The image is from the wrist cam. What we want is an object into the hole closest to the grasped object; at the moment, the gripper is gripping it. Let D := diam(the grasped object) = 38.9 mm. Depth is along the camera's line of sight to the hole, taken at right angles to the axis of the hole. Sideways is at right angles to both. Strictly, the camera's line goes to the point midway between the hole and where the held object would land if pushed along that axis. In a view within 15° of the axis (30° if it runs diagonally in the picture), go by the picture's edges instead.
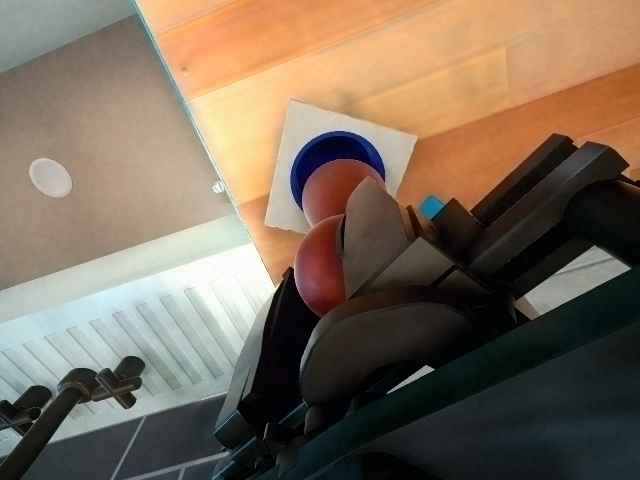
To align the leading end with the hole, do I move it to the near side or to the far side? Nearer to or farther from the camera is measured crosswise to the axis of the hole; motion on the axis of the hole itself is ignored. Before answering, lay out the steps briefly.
Leading end at (344, 200), hole at (337, 181)
Gap along the axis ≈ 9.7 mm
Pushed straight in, it lands at (342, 195)
Its miss has a component of 14.2 px to the far side
Scale that way ≈ 2.0 px/mm
Offset = 14.2 / 2.0 = 7.1 mm
=> near side
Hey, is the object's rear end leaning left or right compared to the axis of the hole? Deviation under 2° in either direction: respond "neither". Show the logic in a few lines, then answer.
Leading end at (344, 200)
10 mm back along its center line: (344, 209)
If it were straight, that would be at (347, 207)
The difference has a component of 2.9 px left
At about 2.34 px/mm, that's 2.9 / 2.34 = 1.2 mm
Its rear end leans asin(1.2 / 10) = 7° that way, so its leading end points right
=> left
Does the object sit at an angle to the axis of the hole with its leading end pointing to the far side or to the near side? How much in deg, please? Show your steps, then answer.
Leading end at (344, 200)
10 mm back along its center line: (344, 209)
If it were straight, that would be at (347, 207)
The difference has a component of 0.6 px to the far side
At about 2.2 px/mm, that's 0.6 / 2.2 = 0.3 mm
Its rear end leans asin(0.3 / 10) = 2° that way, so its leading end points to the near side
=> 2° to the near side
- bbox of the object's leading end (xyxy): [302, 158, 387, 238]
